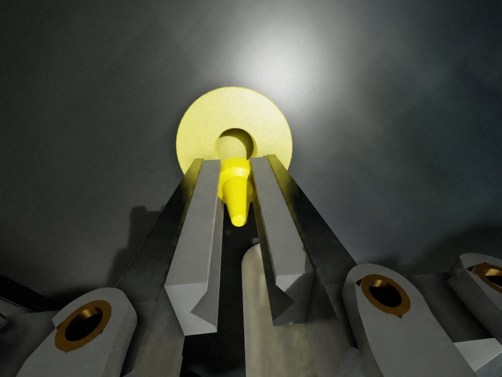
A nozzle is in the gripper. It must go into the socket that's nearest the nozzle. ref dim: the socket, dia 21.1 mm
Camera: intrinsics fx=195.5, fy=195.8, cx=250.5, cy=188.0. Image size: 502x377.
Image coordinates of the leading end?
x=236, y=175

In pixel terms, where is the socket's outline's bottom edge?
x=236, y=172

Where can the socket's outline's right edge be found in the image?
x=257, y=150

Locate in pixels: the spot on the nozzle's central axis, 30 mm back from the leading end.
x=238, y=214

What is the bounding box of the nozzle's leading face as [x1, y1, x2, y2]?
[215, 156, 256, 193]

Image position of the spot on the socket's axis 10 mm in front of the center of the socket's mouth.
x=235, y=153

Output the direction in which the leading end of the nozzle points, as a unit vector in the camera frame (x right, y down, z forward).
[-0.09, -0.51, 0.85]

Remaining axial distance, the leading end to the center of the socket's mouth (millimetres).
Unclear when looking along the axis: probably 0 to 11 mm. A side view would help.

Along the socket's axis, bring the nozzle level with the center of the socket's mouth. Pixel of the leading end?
x=236, y=174

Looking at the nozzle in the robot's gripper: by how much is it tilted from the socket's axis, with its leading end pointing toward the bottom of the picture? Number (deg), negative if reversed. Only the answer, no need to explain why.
-13

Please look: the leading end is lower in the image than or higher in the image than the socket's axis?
Lower

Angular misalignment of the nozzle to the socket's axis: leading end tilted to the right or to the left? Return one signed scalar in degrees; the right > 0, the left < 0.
0
